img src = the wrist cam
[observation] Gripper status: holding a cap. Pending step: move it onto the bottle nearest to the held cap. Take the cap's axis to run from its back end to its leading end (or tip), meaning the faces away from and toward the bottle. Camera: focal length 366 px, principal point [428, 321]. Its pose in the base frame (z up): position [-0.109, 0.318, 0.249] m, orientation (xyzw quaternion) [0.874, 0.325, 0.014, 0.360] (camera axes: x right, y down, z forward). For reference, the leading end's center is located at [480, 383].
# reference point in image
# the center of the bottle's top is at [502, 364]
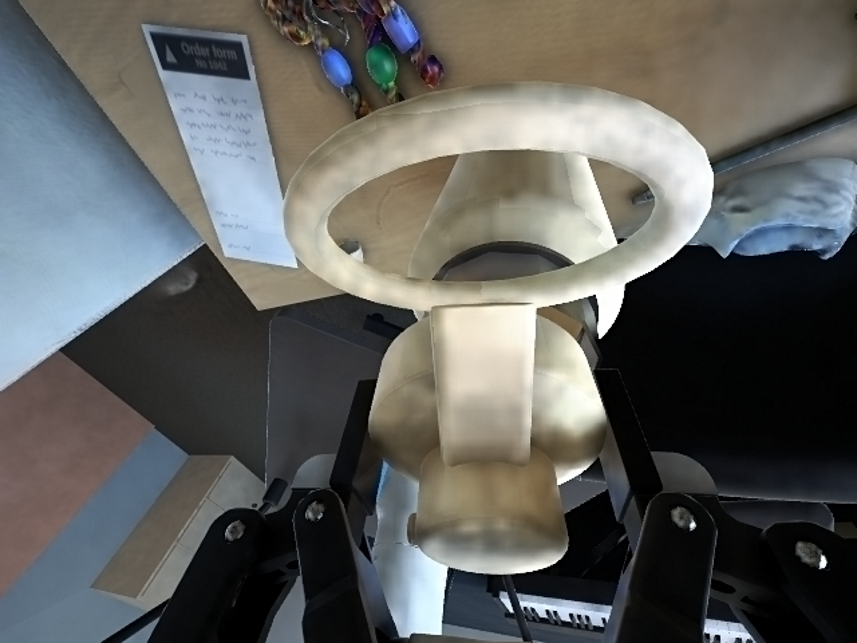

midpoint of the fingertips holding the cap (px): [481, 376]
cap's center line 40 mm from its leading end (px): [486, 500]
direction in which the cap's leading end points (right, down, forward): [0.08, -0.64, 0.76]
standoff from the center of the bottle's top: 6 mm
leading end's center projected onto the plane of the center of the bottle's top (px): [482, 370]
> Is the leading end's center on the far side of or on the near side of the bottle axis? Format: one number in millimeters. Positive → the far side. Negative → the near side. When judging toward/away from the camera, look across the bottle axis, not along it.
5
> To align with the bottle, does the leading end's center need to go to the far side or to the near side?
near side
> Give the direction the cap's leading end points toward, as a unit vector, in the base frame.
[-0.10, -0.09, -0.99]
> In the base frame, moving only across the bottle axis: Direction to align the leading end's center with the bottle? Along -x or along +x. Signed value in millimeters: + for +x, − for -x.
2
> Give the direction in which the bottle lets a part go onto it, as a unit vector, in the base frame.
[0.00, 0.00, -1.00]
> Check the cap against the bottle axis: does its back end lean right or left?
right
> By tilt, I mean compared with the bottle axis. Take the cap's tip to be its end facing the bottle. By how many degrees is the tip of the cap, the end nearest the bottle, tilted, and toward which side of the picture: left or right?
8° to the left
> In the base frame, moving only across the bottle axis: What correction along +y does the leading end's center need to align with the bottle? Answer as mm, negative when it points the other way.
8
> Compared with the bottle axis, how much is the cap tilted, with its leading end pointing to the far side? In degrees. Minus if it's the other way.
0
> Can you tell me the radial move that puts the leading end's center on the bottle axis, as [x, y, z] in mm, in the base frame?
[2.4, 7.8, 0.0]
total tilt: 8 deg
